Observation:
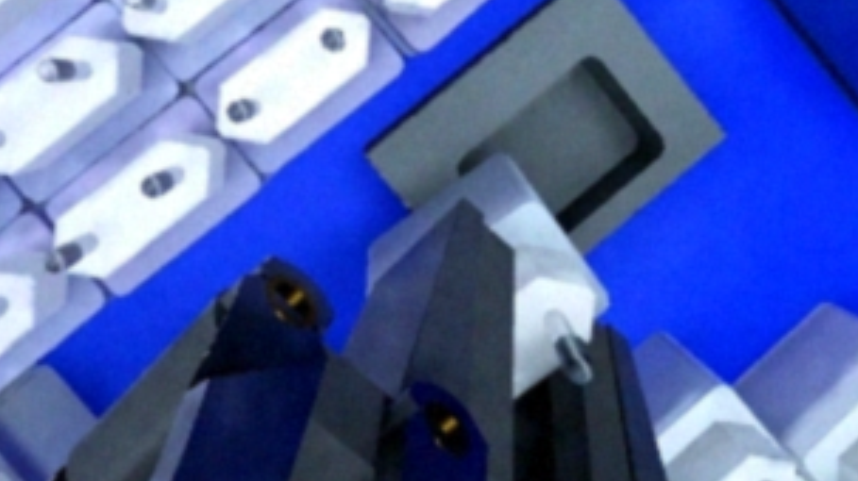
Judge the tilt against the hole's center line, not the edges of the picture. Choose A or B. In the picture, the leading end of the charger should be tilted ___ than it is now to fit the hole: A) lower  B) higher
A

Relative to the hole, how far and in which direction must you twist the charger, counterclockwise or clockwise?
Twist it 2.7° counterclockwise.

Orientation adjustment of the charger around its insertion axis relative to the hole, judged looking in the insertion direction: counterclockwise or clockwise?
counterclockwise

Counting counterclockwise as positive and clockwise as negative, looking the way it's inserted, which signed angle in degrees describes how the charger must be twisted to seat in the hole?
2.7°

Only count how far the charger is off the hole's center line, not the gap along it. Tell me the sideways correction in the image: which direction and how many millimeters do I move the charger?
Right, 22 mm

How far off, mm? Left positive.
22 mm

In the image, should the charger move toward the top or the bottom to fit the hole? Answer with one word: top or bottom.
top

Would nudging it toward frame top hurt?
No

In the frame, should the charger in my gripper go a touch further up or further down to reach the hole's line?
up
